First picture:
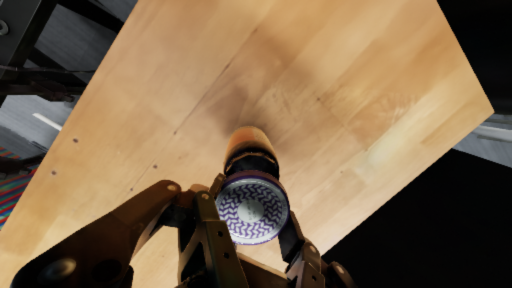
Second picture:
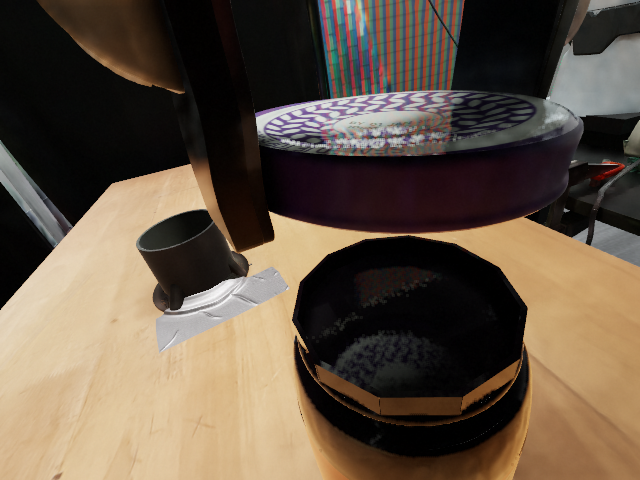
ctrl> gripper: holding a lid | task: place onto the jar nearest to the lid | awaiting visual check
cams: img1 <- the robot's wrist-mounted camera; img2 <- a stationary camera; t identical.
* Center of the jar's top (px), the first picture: (252, 180)
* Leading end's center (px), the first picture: (250, 205)
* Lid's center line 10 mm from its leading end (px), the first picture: (250, 212)
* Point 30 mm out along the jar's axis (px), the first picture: (255, 197)
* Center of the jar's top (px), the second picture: (398, 293)
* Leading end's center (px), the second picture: (384, 160)
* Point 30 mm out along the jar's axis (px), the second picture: (395, 194)
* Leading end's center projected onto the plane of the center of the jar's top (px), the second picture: (389, 280)
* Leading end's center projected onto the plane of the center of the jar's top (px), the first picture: (249, 183)

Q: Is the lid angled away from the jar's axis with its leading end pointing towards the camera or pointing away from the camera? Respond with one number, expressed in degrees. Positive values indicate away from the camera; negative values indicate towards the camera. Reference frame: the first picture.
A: +5.4

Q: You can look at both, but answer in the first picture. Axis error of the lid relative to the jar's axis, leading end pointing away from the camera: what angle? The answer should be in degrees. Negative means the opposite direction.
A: +5.4

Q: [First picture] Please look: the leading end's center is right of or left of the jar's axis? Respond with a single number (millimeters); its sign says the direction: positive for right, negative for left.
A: -4

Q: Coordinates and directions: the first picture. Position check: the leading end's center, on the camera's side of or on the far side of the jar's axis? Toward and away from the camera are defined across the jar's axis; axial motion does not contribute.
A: Far side

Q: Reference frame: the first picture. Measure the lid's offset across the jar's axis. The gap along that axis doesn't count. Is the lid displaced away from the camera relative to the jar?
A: Yes
